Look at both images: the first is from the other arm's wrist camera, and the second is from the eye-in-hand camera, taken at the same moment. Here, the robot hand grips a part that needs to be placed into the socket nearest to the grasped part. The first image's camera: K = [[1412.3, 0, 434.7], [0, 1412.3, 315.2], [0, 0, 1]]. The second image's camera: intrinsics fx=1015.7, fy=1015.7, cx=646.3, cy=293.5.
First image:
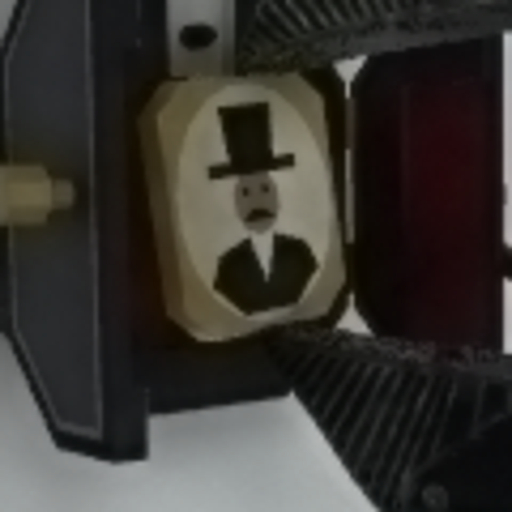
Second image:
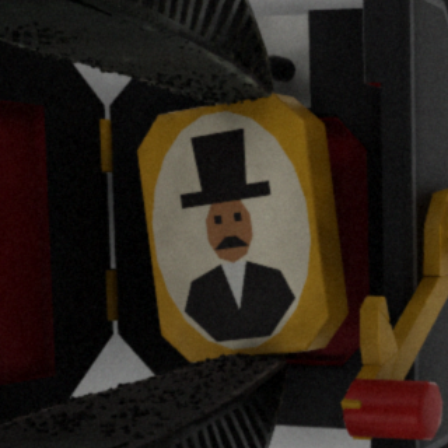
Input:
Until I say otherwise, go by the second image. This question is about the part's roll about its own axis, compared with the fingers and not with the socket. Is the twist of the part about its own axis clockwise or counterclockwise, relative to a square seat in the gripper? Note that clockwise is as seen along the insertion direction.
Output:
Counterclockwise

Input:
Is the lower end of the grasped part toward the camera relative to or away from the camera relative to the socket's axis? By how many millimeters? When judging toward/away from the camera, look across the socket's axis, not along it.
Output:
Toward, 0.5 mm

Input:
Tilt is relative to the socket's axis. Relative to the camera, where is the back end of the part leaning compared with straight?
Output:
Away from the camera

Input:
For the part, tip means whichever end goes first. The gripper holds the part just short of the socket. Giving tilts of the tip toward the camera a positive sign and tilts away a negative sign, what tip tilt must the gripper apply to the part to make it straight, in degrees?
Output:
-4°

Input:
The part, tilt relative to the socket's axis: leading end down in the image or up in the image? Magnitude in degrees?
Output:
Down, 1°

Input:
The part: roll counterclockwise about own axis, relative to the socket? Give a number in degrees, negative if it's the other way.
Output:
8

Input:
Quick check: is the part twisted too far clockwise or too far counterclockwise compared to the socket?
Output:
counterclockwise
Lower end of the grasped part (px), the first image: (236, 203)
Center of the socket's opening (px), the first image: (208, 216)
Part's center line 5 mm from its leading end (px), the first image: (251, 203)
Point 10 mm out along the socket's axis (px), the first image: (240, 216)
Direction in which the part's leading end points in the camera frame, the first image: [-0.67, -0.03, 0.74]
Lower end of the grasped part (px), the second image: (253, 231)
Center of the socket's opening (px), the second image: (275, 242)
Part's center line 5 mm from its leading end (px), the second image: (236, 231)
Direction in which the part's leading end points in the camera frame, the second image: [0.28, -0.06, 0.96]
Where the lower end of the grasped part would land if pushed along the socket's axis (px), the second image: (277, 230)
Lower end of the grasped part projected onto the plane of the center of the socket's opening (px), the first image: (209, 204)
